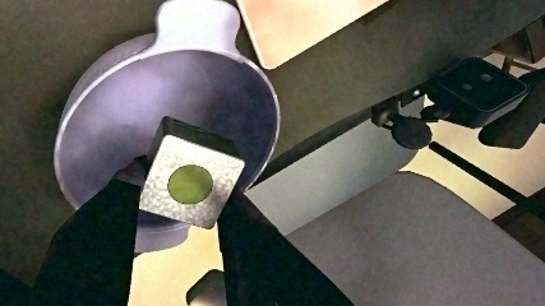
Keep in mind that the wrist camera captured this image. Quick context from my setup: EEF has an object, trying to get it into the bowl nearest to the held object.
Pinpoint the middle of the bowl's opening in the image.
(177, 153)
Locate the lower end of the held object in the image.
(184, 158)
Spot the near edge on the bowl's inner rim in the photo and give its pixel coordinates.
(135, 60)
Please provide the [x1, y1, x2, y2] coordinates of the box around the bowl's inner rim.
[59, 50, 277, 230]
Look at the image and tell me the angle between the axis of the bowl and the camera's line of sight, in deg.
44 degrees
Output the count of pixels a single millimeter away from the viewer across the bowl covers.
1.4
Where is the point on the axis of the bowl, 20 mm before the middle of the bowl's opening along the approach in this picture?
(189, 182)
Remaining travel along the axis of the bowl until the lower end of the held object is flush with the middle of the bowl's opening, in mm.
6.6 mm
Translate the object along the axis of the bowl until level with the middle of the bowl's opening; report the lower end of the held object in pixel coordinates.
(180, 150)
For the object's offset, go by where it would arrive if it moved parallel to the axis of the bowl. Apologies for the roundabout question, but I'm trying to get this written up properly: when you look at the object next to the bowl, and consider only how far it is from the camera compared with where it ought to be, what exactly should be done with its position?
Move it farther from the camera
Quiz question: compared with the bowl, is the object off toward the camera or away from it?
Toward it
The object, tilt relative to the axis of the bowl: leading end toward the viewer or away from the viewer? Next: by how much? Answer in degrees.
away, 15 degrees
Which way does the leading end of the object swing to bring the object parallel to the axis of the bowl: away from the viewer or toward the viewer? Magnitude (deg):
toward, 15 degrees
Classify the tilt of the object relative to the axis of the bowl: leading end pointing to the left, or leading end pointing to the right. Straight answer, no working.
right
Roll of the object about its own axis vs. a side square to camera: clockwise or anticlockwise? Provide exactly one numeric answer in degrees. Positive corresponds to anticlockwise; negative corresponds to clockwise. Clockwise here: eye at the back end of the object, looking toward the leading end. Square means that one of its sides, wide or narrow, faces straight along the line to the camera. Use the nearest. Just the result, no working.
-33
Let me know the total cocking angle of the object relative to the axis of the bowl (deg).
16 degrees
